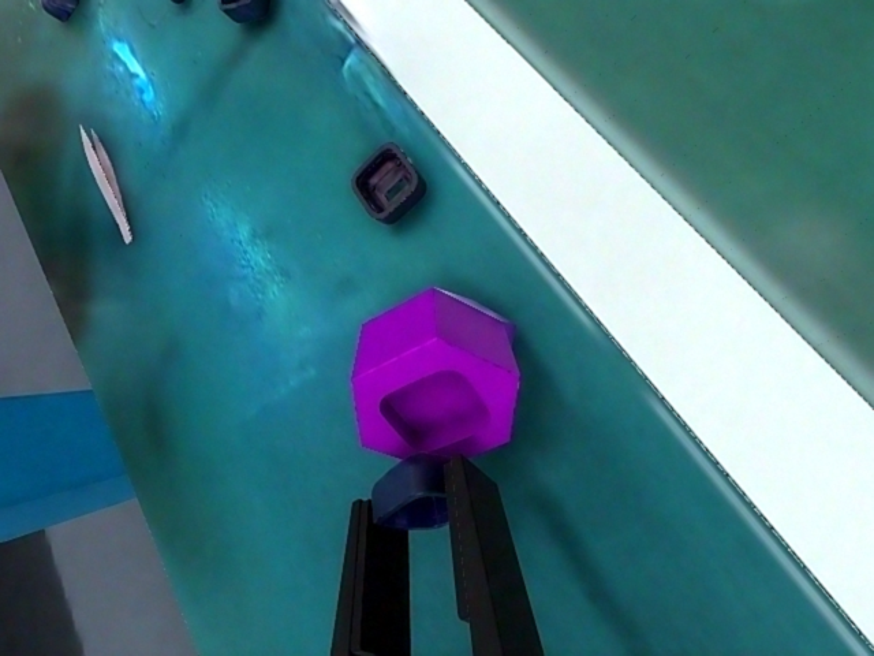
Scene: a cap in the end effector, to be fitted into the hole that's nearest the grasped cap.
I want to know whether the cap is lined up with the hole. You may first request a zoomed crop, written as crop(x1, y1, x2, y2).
crop(300, 310, 550, 560)
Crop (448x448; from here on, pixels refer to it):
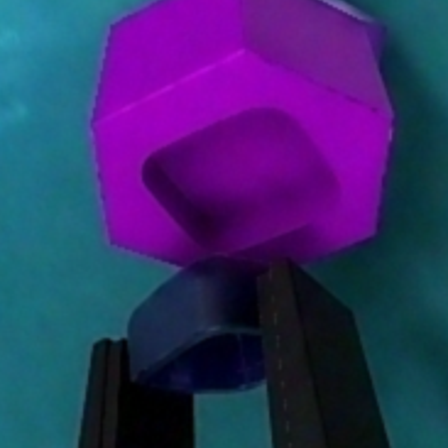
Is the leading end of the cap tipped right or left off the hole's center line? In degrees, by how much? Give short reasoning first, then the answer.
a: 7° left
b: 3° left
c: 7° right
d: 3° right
Leading end at (218, 284)
10 mm back along its center line: (226, 334)
If it were straight, that would be at (218, 329)
The difference has a component of 7.1 px right
At about 5.31 px/mm, that's 7.1 / 5.31 = 1.3 mm
Its back end leans asin(1.3 / 10) = 7° that way, so its leading end points left
Answer: a
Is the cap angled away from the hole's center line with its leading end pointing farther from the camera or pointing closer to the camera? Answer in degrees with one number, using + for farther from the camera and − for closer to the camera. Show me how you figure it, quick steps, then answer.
Leading end at (218, 284)
10 mm back along its center line: (226, 334)
If it were straight, that would be at (218, 329)
The difference has a component of 7.8 px farther from the camera
At about 3.19 px/mm, that's 7.8 / 3.19 = 2.4 mm
Its back end leans asin(2.4 / 10) = 14° that way, so its leading end points closer to the camera
Answer: -14
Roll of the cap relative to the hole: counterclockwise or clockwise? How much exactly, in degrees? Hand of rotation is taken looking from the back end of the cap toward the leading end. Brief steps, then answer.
Across its leading end, its midline runs from (160, 277) to (271, 290)
Matched to the hole, that would run from (182, 263) to (249, 301)
So it's rolled about 26° counterclockwise
Answer: 26° counterclockwise
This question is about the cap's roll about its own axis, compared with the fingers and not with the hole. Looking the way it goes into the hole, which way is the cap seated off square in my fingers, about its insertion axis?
Counterclockwise
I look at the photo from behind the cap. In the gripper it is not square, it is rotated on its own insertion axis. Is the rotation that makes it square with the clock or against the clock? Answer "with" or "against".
with
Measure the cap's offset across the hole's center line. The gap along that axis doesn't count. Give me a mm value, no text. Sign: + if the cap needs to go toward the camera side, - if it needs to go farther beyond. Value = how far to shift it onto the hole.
21.3
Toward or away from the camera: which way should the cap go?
Toward the camera
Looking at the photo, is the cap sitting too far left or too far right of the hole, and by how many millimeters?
Too far left, 5.5 mm
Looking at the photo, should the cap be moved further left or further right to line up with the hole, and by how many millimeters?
Further right, 5.5 mm
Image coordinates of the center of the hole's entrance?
(243, 185)
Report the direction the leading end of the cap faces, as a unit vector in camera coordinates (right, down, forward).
[-0.18, -0.73, 0.66]
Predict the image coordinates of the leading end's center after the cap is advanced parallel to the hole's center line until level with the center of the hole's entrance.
(217, 260)
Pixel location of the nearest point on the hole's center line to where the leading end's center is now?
(244, 208)
